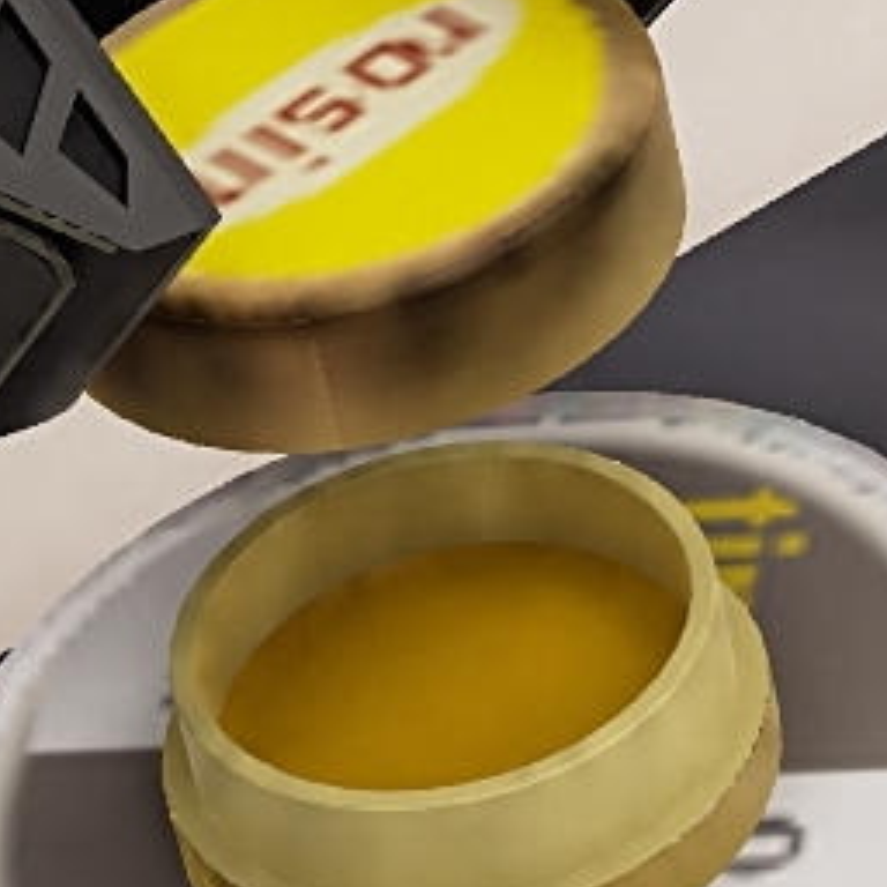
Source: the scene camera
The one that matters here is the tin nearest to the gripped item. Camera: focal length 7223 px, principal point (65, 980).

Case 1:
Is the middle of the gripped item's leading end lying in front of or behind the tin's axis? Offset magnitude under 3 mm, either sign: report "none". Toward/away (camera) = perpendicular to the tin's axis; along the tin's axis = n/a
none

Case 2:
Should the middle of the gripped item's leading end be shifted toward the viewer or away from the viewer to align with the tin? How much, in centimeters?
0.05 cm toward

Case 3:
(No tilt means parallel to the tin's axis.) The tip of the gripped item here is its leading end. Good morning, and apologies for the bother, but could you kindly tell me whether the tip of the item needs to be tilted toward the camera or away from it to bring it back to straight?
Away

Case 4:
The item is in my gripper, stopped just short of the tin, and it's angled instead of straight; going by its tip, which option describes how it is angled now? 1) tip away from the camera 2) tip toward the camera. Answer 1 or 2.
2

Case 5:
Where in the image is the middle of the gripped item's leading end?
(364, 250)

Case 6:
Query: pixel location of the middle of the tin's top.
(440, 617)

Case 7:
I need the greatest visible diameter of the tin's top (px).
556

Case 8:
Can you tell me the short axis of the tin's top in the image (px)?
353

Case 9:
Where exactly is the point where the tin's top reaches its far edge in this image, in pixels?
(400, 448)

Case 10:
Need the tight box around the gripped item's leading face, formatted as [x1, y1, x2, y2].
[49, 60, 685, 452]

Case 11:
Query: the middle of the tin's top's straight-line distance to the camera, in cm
34.8 cm

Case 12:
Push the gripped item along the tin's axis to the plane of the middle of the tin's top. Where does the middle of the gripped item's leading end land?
(449, 608)

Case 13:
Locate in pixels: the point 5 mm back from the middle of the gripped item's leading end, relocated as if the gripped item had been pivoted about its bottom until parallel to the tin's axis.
(344, 164)
